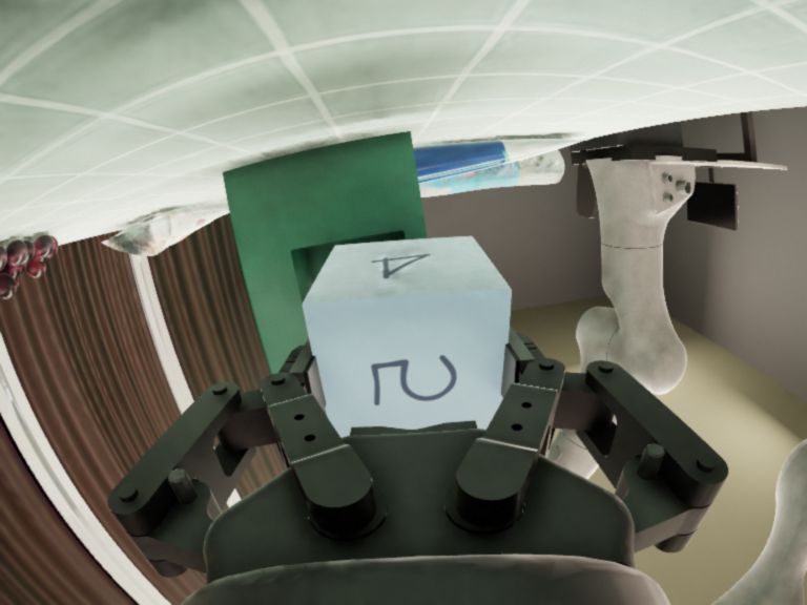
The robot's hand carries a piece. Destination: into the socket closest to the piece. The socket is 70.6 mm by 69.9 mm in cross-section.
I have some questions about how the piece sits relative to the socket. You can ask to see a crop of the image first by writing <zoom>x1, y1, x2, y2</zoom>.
<zoom>250, 80, 660, 490</zoom>
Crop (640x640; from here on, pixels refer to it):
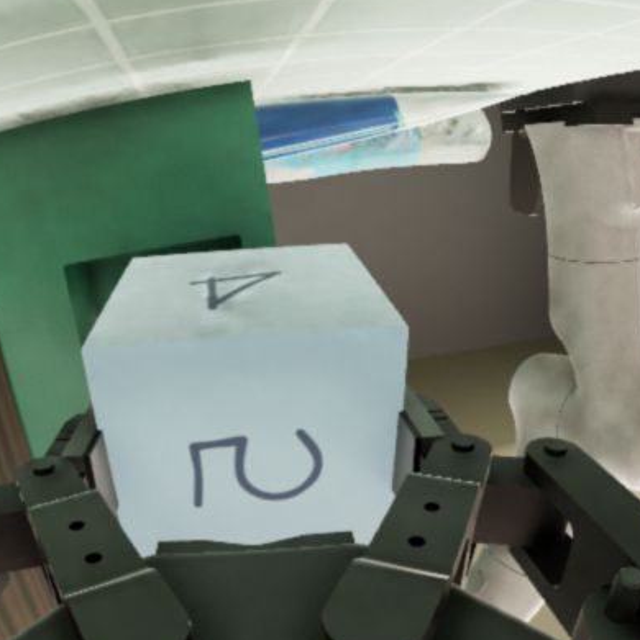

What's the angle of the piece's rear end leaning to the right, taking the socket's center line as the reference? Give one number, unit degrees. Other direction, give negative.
1.4

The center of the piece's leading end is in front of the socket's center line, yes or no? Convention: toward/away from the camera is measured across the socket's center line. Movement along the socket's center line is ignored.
yes

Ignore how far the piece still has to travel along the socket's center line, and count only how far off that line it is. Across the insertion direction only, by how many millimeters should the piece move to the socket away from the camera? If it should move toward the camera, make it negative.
+10.6 mm

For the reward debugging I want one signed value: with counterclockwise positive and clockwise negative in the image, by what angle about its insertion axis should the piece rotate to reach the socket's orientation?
4.9°

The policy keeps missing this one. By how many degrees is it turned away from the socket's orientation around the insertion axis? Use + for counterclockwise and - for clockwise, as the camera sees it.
-4.9°

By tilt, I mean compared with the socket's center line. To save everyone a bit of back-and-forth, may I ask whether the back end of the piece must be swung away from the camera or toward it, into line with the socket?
Toward
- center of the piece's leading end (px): [246, 347]
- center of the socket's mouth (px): [165, 335]
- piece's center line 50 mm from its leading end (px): [251, 425]
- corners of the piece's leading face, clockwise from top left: [131, 257], [347, 242], [346, 425], [158, 437]
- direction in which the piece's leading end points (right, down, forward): [-0.01, -0.41, 0.91]
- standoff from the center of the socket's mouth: 32.7 mm
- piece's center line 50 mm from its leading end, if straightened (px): [250, 404]
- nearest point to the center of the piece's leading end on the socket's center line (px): [155, 361]
